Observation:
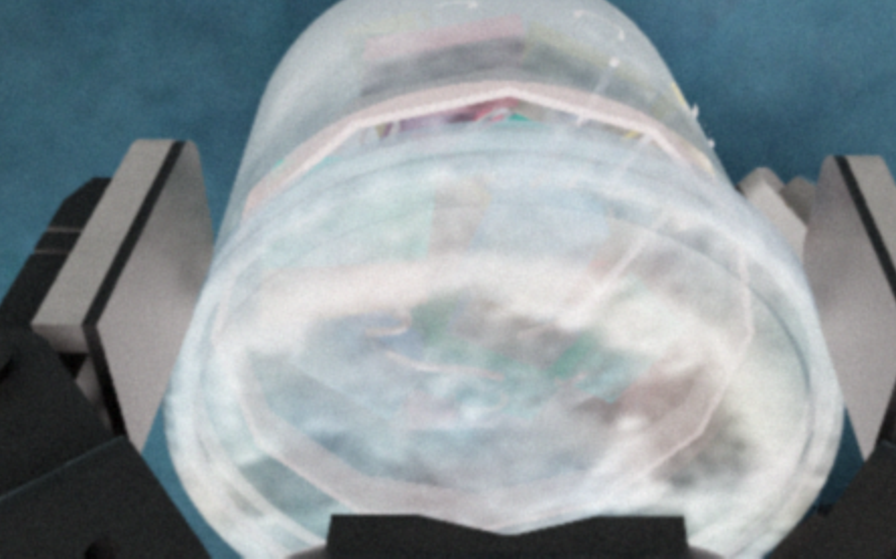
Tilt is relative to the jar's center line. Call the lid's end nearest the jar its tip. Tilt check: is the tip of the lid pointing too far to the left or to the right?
right
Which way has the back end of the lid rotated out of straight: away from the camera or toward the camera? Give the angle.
Away from the camera, 6°
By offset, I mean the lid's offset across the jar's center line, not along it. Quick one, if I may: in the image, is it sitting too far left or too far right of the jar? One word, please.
right
